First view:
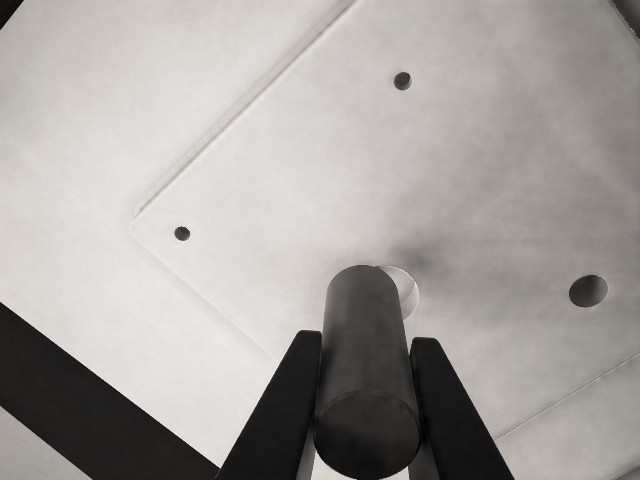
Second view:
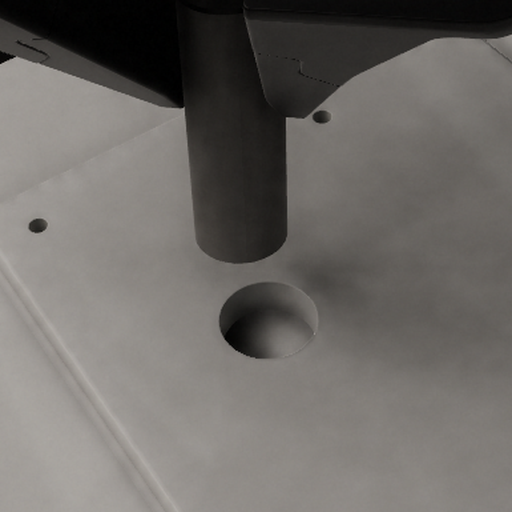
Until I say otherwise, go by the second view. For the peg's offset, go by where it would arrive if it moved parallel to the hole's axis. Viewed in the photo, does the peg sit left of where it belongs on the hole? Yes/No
Yes
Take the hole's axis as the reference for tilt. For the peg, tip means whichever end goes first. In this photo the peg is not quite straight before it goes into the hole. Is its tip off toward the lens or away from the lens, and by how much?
Toward the lens, 6.9°
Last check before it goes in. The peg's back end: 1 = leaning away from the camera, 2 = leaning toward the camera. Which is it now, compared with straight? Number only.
1
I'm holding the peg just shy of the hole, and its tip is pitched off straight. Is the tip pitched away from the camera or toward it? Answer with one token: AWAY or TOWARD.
TOWARD
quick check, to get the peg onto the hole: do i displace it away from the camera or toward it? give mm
toward the camera, 9 mm
